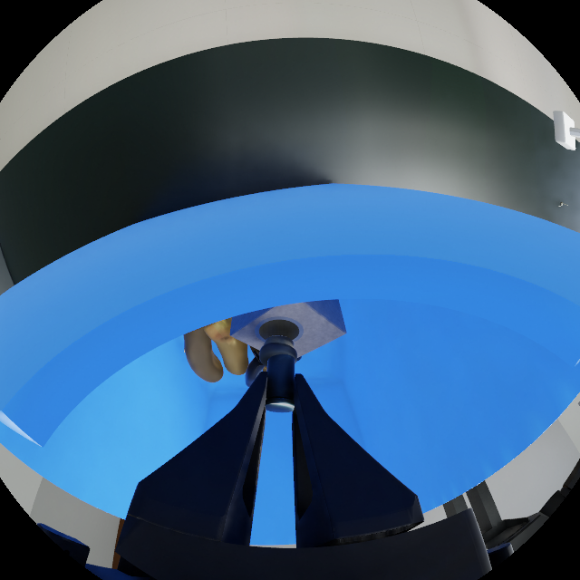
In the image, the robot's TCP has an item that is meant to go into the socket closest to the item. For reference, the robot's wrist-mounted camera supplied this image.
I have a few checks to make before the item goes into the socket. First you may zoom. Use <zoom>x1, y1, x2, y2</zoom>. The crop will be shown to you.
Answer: <zoom>220, 300, 360, 440</zoom>
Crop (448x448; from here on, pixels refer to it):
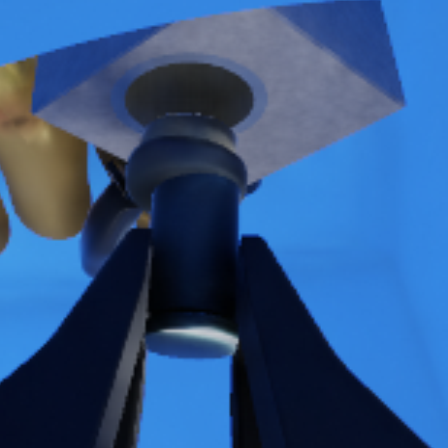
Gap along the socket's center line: 6.2 mm
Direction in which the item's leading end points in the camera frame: [0.03, -0.71, 0.71]
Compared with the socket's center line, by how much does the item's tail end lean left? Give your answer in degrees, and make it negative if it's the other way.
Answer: +5
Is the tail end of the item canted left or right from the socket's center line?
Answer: Left
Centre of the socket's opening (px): (189, 102)
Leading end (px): (189, 133)
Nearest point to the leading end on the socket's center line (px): (190, 134)
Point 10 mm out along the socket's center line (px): (190, 154)
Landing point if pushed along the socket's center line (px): (188, 101)
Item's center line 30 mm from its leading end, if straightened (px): (195, 313)
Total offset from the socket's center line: 0.3 mm
